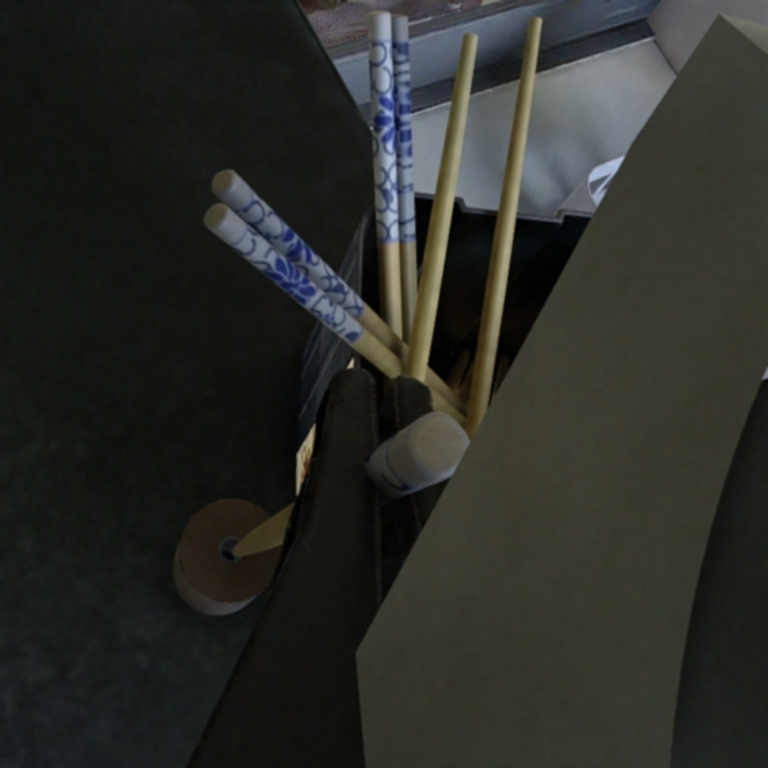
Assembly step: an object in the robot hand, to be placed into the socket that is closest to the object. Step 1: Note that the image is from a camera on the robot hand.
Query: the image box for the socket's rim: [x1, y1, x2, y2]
[220, 538, 242, 560]

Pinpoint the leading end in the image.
[237, 551]

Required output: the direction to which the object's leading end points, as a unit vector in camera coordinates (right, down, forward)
[-0.24, 0.22, 0.95]

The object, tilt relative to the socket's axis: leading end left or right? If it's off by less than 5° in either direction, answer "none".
none

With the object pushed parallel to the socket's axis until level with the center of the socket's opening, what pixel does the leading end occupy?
[236, 552]

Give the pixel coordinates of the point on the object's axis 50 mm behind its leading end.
[250, 543]

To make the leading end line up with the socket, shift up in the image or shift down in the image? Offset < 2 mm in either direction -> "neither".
neither

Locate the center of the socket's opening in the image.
[231, 549]

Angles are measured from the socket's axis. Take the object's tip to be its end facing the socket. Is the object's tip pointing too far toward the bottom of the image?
No

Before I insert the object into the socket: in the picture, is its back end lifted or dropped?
Dropped
